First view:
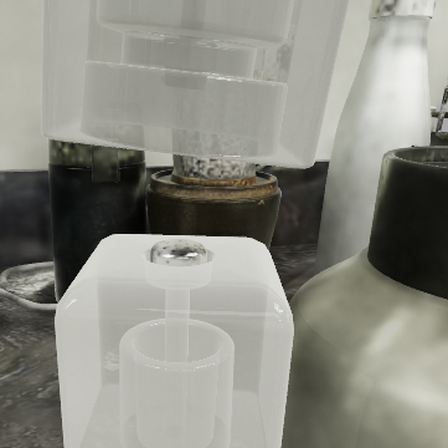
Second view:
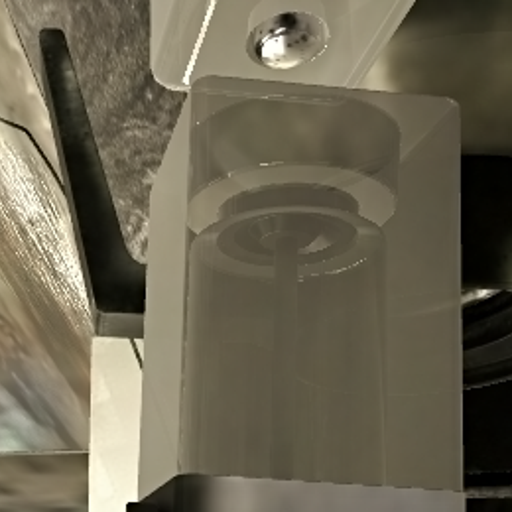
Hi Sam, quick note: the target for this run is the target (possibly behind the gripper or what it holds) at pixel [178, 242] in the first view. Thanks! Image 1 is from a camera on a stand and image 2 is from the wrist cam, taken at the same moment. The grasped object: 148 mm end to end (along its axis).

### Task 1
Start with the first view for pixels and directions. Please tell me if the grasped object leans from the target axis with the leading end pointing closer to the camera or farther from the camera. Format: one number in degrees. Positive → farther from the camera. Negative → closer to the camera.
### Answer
+1
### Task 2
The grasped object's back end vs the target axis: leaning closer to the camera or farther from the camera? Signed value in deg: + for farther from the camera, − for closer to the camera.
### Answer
-1
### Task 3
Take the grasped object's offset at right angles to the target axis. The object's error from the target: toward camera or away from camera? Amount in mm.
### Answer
Toward camera, 0.7 mm.
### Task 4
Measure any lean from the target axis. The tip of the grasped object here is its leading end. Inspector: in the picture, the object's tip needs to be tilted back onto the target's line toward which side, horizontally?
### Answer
Right
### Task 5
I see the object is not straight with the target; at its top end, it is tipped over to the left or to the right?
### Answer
It is tipped to the right.
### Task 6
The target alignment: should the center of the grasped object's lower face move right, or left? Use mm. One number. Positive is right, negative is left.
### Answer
+0.5
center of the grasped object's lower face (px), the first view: [178, 139]
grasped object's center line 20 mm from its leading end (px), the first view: [191, 31]
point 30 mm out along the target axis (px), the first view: [181, 98]
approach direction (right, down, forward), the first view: [0.00, 0.93, 0.38]
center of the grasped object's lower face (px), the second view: [288, 150]
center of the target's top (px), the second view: [287, 54]
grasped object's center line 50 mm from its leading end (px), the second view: [283, 403]
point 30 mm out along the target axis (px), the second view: [292, 188]
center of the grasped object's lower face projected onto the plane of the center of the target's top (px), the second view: [284, 52]
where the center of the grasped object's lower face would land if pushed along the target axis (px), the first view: [176, 243]
